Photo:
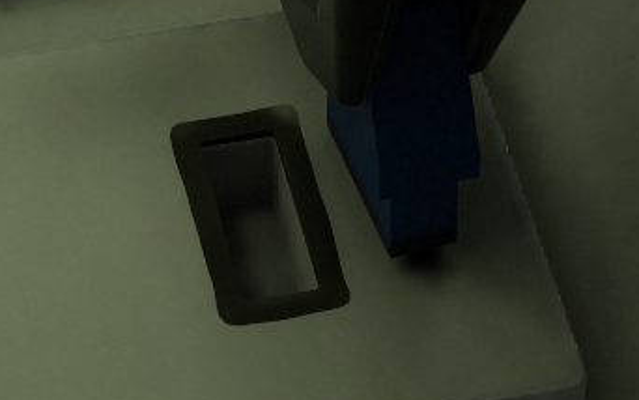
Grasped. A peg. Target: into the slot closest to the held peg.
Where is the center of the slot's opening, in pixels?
(259, 213)
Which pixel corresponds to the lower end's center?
(390, 182)
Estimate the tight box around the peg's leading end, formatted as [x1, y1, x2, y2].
[326, 109, 457, 259]
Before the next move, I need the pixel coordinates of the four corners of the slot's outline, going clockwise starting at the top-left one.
(198, 141), (274, 128), (322, 288), (242, 302)
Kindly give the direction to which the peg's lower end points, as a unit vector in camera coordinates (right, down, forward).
[0.03, 0.64, 0.77]
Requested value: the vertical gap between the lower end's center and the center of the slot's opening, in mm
1 mm
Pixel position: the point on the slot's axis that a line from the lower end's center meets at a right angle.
(259, 206)
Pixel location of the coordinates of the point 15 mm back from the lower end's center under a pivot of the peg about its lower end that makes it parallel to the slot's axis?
(400, 78)
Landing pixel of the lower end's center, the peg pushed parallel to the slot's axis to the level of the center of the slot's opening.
(390, 190)
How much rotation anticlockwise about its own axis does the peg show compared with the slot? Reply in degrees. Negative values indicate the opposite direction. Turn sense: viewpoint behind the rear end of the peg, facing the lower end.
5
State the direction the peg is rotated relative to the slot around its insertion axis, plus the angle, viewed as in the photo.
counterclockwise, 5°
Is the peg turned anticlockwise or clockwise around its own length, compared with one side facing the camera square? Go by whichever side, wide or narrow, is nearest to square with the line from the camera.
anticlockwise
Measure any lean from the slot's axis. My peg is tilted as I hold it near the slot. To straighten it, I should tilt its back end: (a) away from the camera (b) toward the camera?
b
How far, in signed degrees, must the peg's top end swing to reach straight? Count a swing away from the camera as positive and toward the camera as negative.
-5°
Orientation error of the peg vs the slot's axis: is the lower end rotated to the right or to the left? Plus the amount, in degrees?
right, 3 deg
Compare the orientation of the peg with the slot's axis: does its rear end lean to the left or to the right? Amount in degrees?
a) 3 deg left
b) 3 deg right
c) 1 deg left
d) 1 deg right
a
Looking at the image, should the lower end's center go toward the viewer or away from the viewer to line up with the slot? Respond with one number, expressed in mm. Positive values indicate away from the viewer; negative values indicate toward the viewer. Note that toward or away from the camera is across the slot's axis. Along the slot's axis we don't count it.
-4
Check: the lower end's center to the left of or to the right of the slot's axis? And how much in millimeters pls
right, 12 mm
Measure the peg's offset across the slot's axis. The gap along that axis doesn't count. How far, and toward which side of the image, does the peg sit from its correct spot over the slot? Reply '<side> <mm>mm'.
right 12mm
